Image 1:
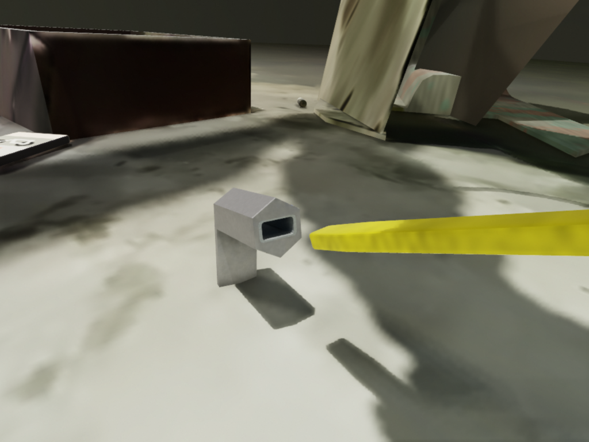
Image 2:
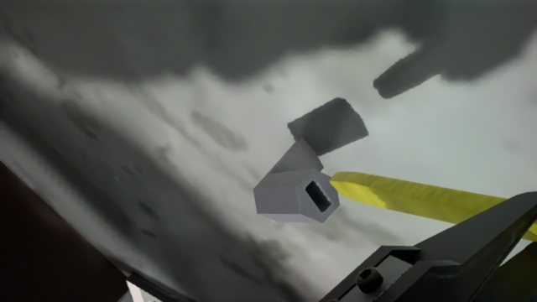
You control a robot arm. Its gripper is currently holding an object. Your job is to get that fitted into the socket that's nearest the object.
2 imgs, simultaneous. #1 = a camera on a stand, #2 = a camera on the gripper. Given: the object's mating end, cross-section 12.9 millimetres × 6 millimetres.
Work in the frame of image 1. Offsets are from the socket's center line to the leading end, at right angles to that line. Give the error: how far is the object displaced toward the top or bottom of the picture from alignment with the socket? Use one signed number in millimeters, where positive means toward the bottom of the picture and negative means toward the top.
-2.3 mm

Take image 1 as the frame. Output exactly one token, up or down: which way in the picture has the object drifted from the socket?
up

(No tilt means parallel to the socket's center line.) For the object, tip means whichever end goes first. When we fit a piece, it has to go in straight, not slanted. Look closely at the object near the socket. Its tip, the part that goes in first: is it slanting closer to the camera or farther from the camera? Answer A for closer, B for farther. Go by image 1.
B

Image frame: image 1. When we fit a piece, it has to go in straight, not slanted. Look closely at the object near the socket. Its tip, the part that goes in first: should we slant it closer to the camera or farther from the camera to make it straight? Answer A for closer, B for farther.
A

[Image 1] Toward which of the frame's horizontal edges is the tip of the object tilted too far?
Toward the bottom edge

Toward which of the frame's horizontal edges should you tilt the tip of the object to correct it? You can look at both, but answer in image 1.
Toward the top edge

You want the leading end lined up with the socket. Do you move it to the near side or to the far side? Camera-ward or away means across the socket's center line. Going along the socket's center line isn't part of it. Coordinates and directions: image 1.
Near side

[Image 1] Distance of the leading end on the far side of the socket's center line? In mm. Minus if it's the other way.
5.0

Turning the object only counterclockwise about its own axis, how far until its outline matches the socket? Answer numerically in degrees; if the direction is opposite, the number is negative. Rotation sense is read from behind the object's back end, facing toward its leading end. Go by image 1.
-7
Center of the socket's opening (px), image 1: (278, 228)
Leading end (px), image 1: (320, 237)
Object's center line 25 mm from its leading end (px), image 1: (368, 236)
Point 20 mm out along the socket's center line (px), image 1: (306, 238)
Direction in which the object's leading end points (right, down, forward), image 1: [-0.50, 0.05, 0.86]
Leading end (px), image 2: (339, 183)
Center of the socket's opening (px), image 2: (318, 196)
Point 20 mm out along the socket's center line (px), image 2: (345, 194)
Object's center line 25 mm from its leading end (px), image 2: (368, 189)
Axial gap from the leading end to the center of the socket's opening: 21.0 mm
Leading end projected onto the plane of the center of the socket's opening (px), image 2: (312, 185)
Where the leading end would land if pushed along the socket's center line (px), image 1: (290, 226)
